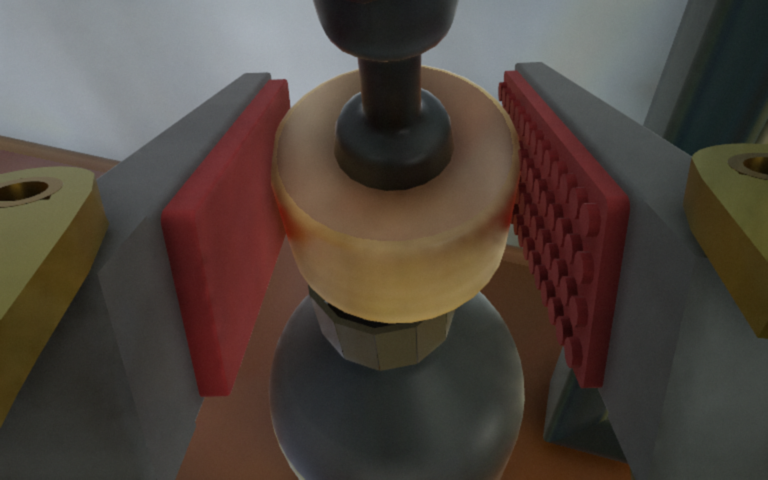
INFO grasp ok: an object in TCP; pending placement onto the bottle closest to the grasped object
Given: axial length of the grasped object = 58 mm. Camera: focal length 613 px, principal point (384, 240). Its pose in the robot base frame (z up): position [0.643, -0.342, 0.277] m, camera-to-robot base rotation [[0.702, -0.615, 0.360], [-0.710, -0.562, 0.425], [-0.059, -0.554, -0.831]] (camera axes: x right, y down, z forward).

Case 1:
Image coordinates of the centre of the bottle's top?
(380, 263)
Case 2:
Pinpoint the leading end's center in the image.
(398, 230)
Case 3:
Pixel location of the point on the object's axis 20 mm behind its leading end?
(394, 153)
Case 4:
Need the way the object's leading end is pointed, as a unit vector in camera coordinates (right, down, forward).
[0.05, 0.56, 0.83]
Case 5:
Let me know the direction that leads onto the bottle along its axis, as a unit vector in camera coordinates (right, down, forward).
[0.06, 0.55, 0.83]
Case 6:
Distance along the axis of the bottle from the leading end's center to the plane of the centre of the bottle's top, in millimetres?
18.8 mm
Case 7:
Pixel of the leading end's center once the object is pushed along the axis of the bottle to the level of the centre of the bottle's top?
(401, 283)
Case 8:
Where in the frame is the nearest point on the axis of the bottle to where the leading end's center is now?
(374, 209)
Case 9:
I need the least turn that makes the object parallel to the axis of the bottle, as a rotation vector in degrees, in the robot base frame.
[0, -1, 0]
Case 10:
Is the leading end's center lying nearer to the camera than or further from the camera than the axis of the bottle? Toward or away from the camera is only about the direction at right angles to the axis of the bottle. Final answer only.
nearer
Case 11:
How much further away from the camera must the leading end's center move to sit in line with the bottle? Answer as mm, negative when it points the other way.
+5.2
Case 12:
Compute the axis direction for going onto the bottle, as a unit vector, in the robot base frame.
[0.00, 0.00, -1.00]
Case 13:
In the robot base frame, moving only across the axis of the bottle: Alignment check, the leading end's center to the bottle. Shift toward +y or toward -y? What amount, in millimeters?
6.4 mm +y
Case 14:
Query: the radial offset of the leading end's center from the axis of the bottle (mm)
6.5
